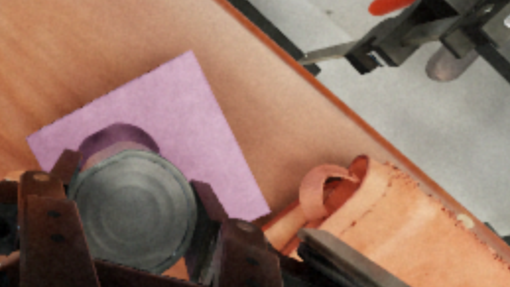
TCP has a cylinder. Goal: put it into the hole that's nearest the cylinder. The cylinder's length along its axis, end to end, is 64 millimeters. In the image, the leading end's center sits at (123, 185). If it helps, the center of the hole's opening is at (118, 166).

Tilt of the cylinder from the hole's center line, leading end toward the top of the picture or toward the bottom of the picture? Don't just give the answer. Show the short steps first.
Leading end at (123, 185)
50 mm back along its center line: (128, 207)
If it were straight, that would be at (123, 222)
The difference has a component of 15.0 px toward the top of the picture
At about 2.68 px/mm, that's 15.0 / 2.68 = 5.6 mm
Its tail end leans asin(5.6 / 50) = 6° that way, so its leading end points toward the bottom of the picture
Answer: Down
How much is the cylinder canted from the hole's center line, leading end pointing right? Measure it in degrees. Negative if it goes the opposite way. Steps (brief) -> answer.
Leading end at (123, 185)
50 mm back along its center line: (128, 207)
If it were straight, that would be at (123, 222)
The difference has a component of 5.0 px right
At about 2.81 px/mm, that's 5.0 / 2.81 = 1.8 mm
Its tail end leans asin(1.8 / 50) = 2° that way, so its leading end points left
Answer: -2
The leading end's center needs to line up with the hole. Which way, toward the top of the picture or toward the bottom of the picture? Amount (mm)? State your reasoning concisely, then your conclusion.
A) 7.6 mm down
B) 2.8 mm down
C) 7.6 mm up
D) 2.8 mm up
Leading end at (123, 185), hole at (118, 166)
Gap along the axis ≈ 6.9 mm
Pushed straight in, it lands at (123, 181)
Its miss has a component of 14.8 px toward the bottom of the picture
Scale that way ≈ 1.96 px/mm
Offset = 14.8 / 1.96 = 7.6 mm
Answer: C
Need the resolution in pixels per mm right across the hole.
2.0
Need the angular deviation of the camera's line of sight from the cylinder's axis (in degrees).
9°
